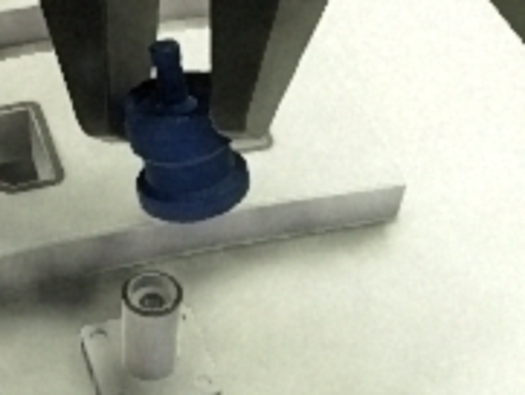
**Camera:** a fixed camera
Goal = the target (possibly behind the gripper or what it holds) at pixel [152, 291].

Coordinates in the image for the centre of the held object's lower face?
(195, 192)
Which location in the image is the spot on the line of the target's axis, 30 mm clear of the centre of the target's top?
(159, 125)
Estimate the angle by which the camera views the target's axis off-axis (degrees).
41
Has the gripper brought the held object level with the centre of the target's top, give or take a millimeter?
no
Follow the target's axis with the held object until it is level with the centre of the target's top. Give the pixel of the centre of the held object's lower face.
(188, 269)
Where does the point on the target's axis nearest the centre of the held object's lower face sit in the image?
(155, 214)
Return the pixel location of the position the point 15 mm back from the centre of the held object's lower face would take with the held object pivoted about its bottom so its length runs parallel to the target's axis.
(202, 103)
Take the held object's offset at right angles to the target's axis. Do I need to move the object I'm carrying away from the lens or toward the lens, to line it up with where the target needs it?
I need to move it toward the lens.
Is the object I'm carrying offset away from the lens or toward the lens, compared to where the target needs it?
It's offset away from the lens.
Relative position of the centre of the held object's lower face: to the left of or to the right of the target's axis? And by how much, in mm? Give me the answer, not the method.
4.8 mm right
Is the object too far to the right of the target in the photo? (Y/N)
Y
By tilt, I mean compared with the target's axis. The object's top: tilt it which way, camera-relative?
Toward the camera.
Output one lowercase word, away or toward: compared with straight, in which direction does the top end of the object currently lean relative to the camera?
away
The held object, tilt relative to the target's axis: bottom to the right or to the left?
right
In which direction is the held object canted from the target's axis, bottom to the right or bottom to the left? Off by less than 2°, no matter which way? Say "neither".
right
